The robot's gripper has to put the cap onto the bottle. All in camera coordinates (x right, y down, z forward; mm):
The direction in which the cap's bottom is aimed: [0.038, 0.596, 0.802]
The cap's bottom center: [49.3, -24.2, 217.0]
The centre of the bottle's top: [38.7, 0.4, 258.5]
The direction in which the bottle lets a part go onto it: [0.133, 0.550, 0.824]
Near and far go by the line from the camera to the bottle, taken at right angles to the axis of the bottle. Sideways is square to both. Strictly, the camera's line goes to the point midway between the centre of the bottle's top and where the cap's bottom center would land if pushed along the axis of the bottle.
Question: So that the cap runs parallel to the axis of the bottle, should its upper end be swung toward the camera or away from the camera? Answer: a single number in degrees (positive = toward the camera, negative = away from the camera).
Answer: 4
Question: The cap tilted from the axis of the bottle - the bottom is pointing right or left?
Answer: Left
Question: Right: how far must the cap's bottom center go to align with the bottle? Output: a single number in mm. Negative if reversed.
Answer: -17.1
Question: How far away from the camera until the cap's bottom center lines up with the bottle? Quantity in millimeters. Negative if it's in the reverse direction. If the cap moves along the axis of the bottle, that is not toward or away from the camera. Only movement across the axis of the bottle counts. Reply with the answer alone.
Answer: 0.4
